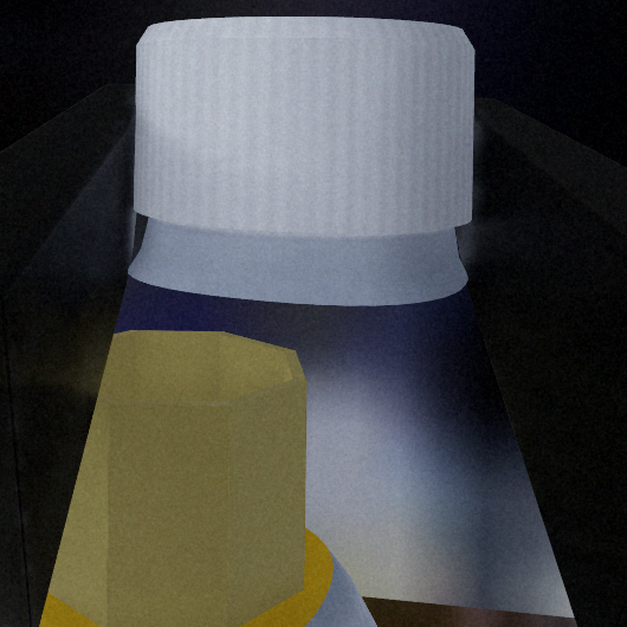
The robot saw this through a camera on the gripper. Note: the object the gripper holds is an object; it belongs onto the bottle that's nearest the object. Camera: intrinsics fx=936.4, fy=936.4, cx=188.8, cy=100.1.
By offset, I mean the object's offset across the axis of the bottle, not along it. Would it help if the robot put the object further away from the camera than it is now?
Yes
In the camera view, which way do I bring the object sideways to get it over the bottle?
To the left
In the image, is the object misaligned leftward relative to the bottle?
No
